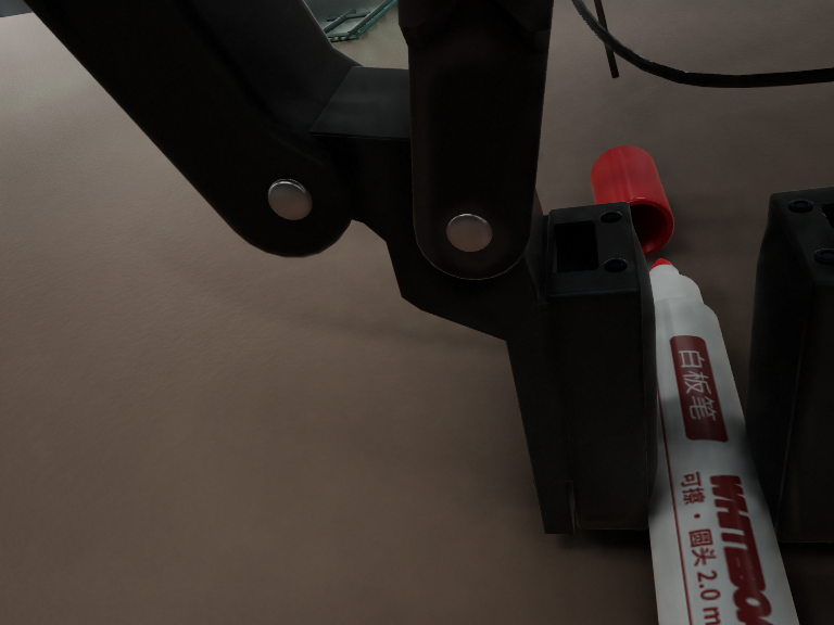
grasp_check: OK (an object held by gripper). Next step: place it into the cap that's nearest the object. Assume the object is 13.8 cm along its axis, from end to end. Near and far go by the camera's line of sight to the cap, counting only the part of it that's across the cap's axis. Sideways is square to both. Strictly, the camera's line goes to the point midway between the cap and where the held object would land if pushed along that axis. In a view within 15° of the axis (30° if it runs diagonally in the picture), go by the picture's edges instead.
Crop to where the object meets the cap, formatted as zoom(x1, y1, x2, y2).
zoom(600, 150, 800, 350)
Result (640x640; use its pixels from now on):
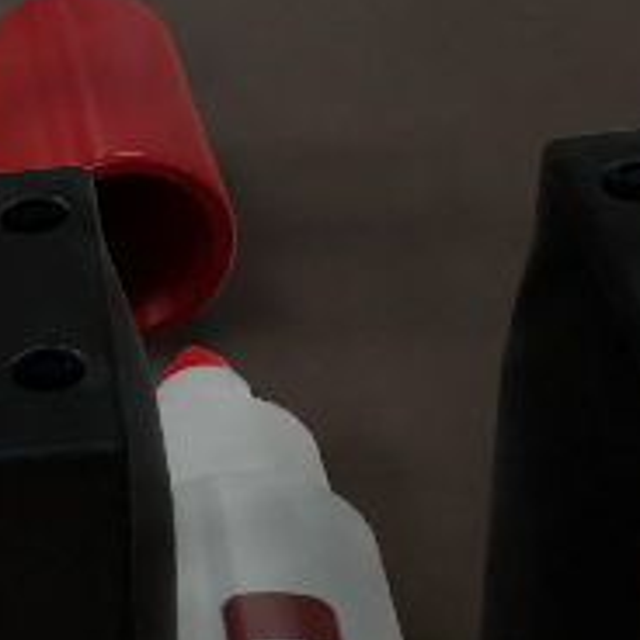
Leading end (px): (192, 355)
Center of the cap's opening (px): (118, 255)
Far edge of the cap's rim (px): (140, 329)
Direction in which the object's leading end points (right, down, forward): [0.18, -0.61, 0.77]
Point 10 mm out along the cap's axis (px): (138, 330)
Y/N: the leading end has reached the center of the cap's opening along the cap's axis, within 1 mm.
No
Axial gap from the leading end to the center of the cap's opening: 1.14 cm
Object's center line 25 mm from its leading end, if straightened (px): (261, 584)
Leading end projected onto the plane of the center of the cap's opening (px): (166, 269)
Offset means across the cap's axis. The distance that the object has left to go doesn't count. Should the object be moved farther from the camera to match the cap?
No
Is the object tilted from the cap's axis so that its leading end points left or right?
Right
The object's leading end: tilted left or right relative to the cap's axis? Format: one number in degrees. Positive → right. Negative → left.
3
